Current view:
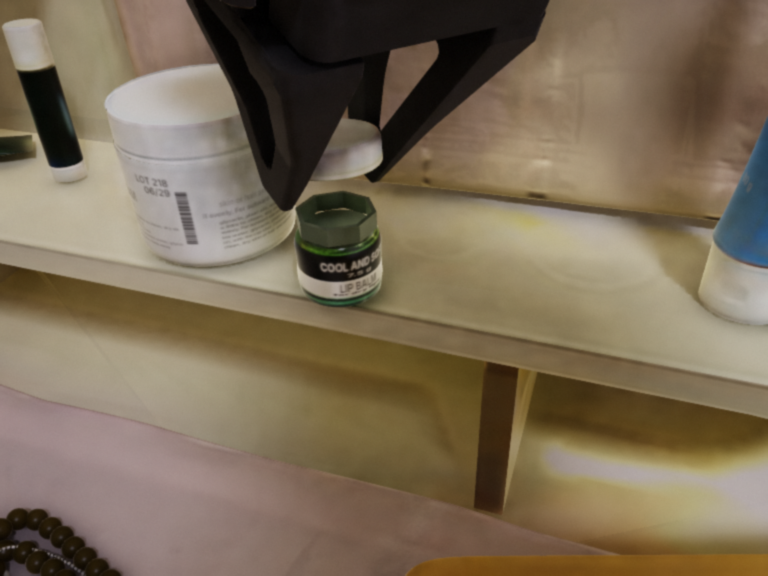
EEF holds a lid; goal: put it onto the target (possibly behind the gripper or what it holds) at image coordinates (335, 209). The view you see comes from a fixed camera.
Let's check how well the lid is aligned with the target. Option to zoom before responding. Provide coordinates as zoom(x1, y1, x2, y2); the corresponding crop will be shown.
zoom(220, 80, 410, 270)
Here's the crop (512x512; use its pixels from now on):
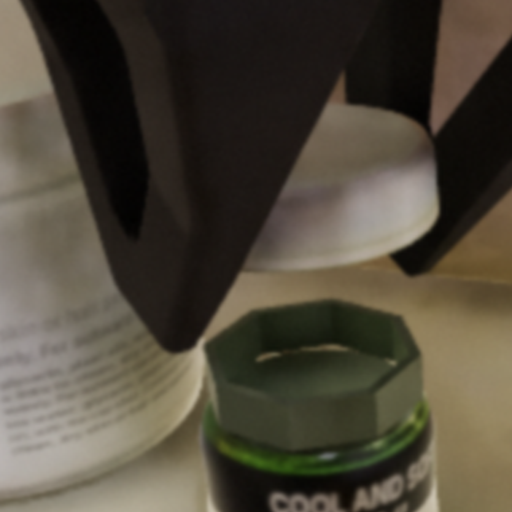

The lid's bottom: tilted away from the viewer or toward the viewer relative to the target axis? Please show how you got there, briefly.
Bottom at (301, 220)
10 mm back along its center line: (292, 137)
If it were straight, that would be at (294, 139)
The difference has a component of 2.1 px away from the viewer
At about 3.39 px/mm, that's 2.1 / 3.39 = 0.6 mm
Its upper end leans asin(0.6 / 10) = 3° that way, so its bottom points toward the viewer
Final answer: Toward

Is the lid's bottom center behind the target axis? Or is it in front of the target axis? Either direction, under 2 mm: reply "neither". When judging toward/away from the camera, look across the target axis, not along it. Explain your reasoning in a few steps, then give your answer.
Bottom at (301, 220), target at (311, 349)
Gap along the axis ≈ 17.5 mm
Pushed straight on, it lands at (311, 351)
Its miss has a component of 1.6 px toward the viewer
Scale that way ≈ 3.91 px/mm
Offset = 1.6 / 3.91 = 0.4 mm
Final answer: neither

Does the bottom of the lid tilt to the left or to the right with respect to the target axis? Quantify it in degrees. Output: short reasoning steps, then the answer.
Bottom at (301, 220)
10 mm back along its center line: (292, 137)
If it were straight, that would be at (294, 139)
The difference has a component of 1.8 px to the left
At about 8.73 px/mm, that's 1.8 / 8.73 = 0.2 mm
Its upper end leans asin(0.2 / 10) = 1° that way, so its bottom points to the right
Final answer: 1° right

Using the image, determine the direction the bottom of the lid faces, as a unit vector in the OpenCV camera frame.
[0.06, 0.85, 0.53]
